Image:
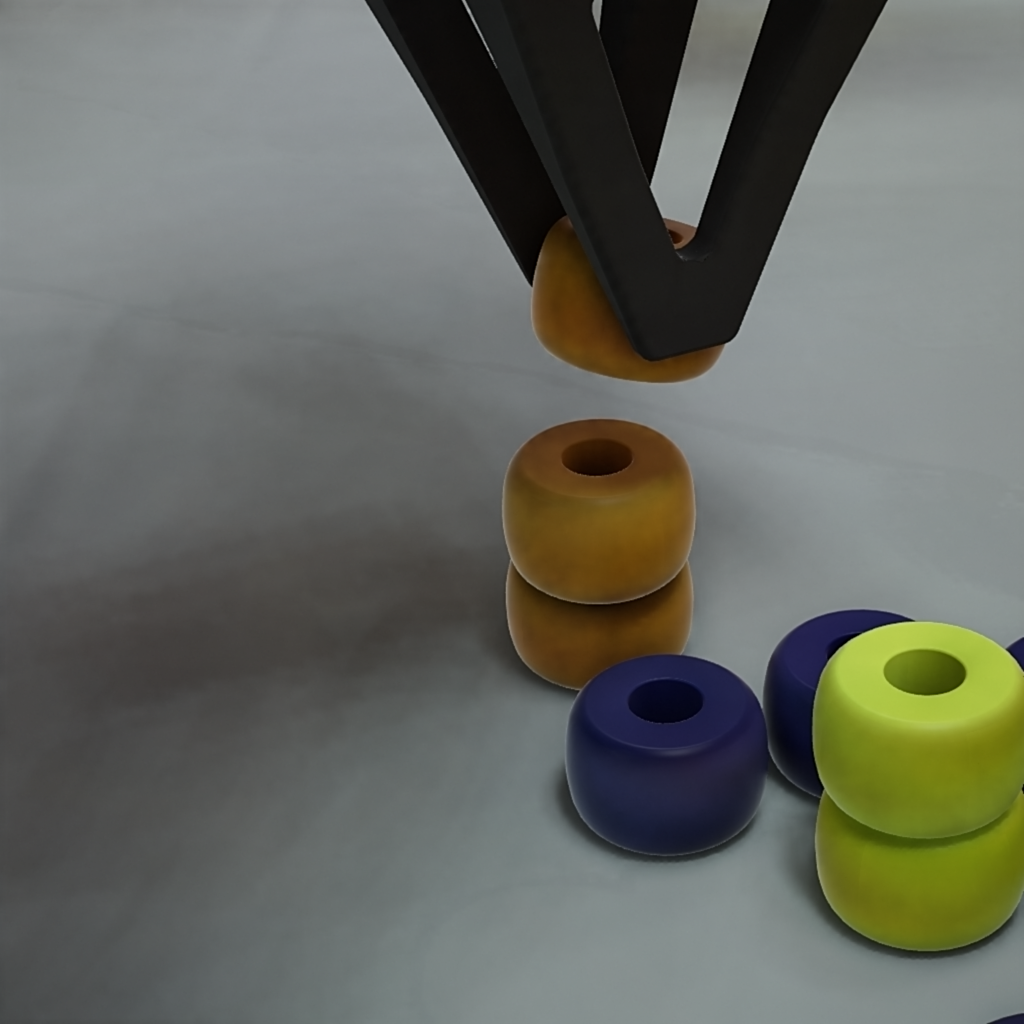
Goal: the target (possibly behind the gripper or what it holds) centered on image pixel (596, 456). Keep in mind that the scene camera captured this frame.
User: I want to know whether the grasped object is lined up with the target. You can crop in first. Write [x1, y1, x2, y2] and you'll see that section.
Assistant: [400, 160, 810, 570]
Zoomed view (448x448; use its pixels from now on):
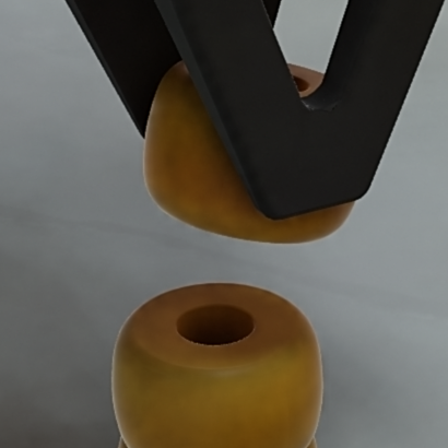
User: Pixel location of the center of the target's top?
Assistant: (215,324)
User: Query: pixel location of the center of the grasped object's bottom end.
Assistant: (243,215)
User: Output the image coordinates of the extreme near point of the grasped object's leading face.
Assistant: (248,244)
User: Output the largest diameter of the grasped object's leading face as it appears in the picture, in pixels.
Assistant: 198
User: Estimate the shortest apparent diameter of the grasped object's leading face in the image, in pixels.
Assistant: 55
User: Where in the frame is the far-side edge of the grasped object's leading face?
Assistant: (237,187)
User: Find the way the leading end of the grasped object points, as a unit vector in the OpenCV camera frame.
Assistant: [-0.16, 0.93, 0.34]
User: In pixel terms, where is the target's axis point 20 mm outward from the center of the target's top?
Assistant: (210,193)
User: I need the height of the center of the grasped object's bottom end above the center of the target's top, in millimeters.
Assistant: 18.6
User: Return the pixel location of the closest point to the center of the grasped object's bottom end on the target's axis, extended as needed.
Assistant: (211,202)
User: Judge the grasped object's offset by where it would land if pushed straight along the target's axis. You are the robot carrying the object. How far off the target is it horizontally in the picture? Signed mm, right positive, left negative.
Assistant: +4.1 mm
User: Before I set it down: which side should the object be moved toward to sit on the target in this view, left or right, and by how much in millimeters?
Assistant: Left, 4.1 millimeters
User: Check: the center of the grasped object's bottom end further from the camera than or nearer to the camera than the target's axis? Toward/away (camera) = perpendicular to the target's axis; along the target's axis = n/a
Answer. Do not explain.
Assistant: Nearer
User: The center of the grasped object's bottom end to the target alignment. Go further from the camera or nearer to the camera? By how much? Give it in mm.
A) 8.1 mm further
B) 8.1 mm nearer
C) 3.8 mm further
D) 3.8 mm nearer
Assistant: C
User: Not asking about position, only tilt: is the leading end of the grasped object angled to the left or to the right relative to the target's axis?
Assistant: Left
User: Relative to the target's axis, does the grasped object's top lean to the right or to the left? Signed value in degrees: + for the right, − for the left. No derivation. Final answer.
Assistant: +12
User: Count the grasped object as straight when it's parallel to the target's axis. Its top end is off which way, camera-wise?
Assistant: Away from the camera.
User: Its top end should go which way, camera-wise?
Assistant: Toward the camera.
